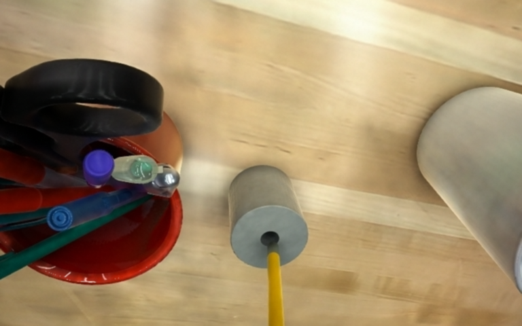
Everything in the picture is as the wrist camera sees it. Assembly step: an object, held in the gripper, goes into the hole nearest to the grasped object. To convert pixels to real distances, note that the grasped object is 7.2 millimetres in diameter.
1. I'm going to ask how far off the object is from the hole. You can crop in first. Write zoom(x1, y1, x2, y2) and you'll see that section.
zoom(210, 210, 310, 310)
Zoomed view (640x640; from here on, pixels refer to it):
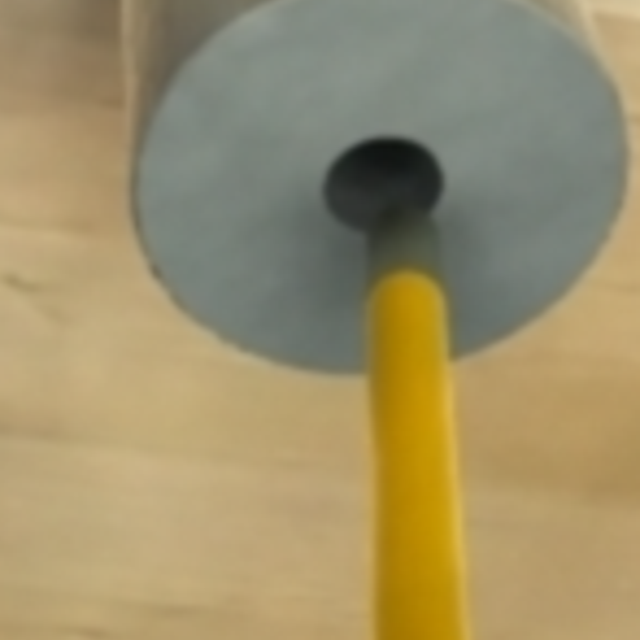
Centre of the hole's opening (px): (383, 186)
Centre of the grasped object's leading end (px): (403, 228)
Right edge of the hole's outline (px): (442, 174)
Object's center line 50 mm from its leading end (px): (415, 537)
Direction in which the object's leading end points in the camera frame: [0.01, -0.27, 0.96]
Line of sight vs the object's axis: 28.0°
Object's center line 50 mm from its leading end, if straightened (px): (485, 633)
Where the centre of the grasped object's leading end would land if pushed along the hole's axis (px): (400, 215)
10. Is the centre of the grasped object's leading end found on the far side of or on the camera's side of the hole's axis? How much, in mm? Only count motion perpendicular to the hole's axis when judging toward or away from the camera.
Far side, 4.0 mm
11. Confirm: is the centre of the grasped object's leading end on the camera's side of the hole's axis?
No
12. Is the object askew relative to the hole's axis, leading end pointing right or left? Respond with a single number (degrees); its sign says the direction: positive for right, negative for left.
4.5
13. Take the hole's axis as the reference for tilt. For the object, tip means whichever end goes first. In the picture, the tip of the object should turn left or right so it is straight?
left
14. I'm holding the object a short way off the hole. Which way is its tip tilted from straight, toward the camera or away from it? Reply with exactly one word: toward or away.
away
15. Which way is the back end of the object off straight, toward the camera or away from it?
Toward the camera, by 12.1°.
